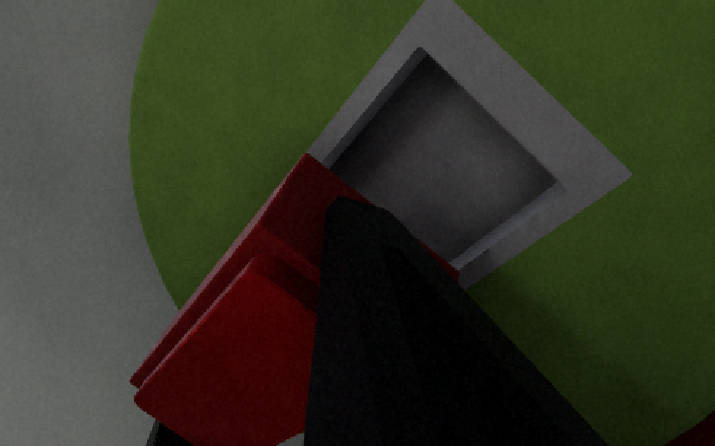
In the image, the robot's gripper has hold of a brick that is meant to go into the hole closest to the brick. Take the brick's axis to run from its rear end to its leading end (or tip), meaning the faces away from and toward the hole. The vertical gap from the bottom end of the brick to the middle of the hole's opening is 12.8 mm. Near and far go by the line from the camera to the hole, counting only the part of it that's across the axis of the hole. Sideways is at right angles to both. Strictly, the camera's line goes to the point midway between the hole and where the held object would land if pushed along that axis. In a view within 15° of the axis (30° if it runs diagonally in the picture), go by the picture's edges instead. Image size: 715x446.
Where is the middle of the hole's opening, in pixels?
(362, 238)
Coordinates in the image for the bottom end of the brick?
(285, 302)
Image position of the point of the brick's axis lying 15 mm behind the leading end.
(256, 357)
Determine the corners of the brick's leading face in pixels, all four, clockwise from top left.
(306, 150), (461, 272), (272, 394), (170, 322)
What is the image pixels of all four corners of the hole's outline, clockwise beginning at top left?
(419, 45), (568, 190), (325, 366), (233, 269)
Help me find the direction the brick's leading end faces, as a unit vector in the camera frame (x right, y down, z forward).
[0.40, -0.67, 0.63]
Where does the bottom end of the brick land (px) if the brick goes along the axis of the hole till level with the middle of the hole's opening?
(313, 275)
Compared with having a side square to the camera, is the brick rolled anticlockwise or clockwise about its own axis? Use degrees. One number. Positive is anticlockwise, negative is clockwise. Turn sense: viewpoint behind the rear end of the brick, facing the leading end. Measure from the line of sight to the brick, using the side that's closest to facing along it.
-13
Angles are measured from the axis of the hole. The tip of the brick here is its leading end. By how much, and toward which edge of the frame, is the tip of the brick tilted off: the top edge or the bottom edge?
14° toward the top edge
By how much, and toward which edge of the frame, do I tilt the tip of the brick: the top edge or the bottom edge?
14° toward the bottom edge
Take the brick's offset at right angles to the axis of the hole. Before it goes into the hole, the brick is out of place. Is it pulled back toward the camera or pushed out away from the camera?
Pushed out
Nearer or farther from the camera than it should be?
farther
